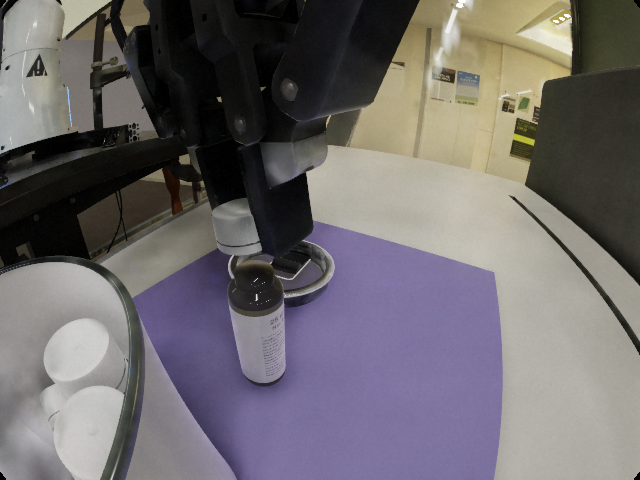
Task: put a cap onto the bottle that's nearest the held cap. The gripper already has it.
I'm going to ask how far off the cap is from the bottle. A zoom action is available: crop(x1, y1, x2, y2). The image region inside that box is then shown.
crop(190, 190, 320, 320)
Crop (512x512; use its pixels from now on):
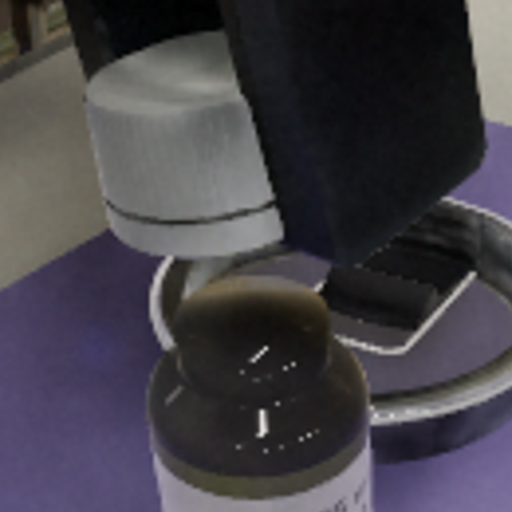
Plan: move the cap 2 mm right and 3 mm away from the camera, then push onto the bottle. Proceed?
Not yet. Swing the cap's back end 6 deg right and 2 deg towards the camera, pivoting on its lower end. Then make that move, and slide it straight on.
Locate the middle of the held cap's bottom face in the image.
x=224, y=201
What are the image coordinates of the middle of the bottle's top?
x=251, y=316
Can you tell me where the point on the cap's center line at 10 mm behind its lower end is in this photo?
x=205, y=101
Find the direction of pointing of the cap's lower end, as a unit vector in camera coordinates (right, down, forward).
[0.05, 0.89, 0.45]
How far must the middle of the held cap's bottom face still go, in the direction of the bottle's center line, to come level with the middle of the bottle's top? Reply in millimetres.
15 mm
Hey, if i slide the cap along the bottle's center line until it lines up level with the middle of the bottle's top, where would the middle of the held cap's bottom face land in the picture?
x=234, y=332
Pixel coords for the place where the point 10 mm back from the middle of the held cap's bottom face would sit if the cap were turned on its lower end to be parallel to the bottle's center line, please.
x=218, y=101
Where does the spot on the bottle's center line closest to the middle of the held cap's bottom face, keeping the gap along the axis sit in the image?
x=242, y=187
